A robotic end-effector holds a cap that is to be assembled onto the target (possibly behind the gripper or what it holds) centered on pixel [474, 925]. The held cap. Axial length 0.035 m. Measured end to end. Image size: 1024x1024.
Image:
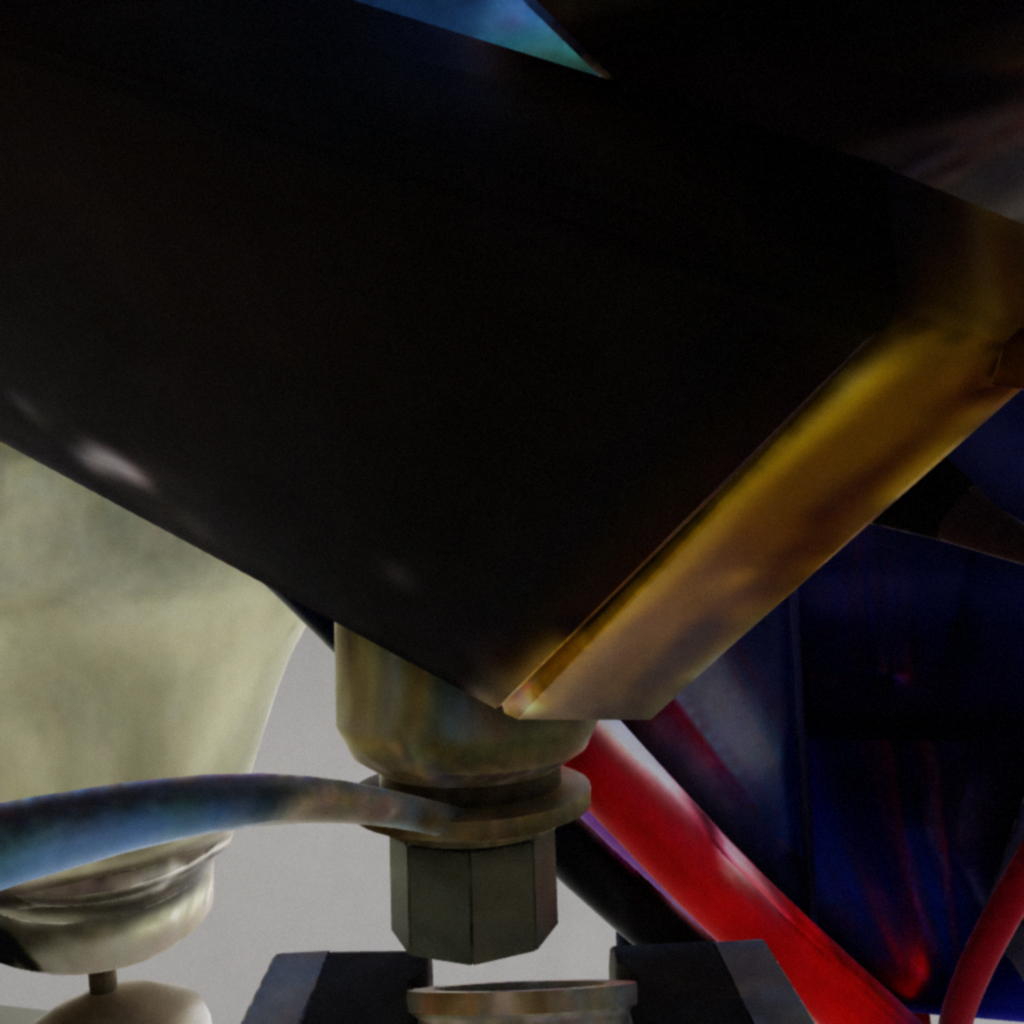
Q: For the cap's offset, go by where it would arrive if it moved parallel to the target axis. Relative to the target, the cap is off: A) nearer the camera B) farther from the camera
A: B
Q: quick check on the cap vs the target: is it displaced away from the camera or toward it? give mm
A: away from the camera, 3 mm
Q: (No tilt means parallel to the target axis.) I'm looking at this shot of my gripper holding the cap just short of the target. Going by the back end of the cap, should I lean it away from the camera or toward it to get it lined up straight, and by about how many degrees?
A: Away from the camera, 23.5°
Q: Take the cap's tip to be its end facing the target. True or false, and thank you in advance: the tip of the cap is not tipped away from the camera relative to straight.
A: False
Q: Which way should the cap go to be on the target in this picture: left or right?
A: left
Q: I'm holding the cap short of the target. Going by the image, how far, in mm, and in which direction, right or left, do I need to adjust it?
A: 4 mm, left
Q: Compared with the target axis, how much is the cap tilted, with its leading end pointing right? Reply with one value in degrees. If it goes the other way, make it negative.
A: 0.4
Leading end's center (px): (521, 985)
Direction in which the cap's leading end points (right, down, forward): [-0.03, -0.89, 0.45]
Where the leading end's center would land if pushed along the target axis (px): (519, 911)
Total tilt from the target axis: 23.5 degrees
